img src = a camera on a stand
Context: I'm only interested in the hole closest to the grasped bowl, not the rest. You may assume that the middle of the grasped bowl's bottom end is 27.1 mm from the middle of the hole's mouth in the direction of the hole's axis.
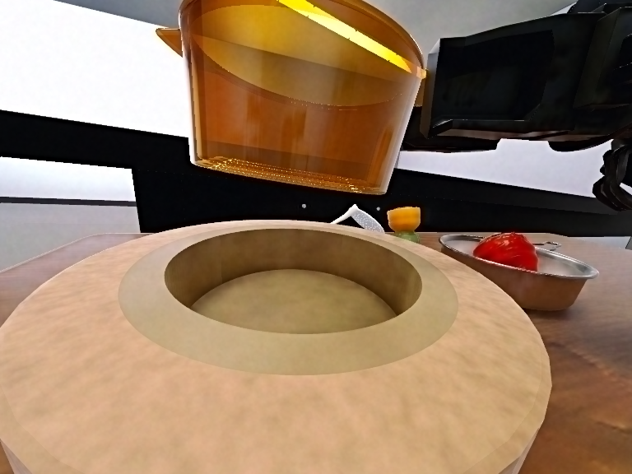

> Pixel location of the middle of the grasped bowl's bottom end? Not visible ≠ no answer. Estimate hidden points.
(293, 178)

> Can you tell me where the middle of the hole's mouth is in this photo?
(299, 255)

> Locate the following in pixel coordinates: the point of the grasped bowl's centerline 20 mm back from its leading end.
(300, 128)

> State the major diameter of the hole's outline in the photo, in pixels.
257 px

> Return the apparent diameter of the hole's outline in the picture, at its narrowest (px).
104 px

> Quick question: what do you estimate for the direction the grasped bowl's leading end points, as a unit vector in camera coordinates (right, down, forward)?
[-0.16, 0.95, 0.28]

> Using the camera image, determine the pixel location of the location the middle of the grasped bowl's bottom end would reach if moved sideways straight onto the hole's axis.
(304, 180)

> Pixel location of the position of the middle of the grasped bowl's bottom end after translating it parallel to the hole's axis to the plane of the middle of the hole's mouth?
(291, 238)

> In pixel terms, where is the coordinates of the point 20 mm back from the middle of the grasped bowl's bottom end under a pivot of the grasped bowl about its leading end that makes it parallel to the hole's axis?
(296, 127)

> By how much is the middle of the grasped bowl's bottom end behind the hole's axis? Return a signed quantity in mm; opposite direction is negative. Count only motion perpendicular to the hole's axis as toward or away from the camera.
+23

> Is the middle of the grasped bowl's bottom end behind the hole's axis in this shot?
yes

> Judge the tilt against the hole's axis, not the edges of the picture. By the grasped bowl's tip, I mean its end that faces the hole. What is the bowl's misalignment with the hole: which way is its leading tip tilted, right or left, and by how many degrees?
Left, 5 degrees

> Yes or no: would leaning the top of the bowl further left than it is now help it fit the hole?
yes

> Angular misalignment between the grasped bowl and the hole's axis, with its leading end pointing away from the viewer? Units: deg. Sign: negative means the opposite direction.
+1

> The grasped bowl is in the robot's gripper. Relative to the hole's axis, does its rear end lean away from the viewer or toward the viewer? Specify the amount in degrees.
toward, 1°

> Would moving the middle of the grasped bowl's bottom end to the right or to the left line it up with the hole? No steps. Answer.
right

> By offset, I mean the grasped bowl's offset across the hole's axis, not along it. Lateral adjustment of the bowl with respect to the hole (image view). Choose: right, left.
Right
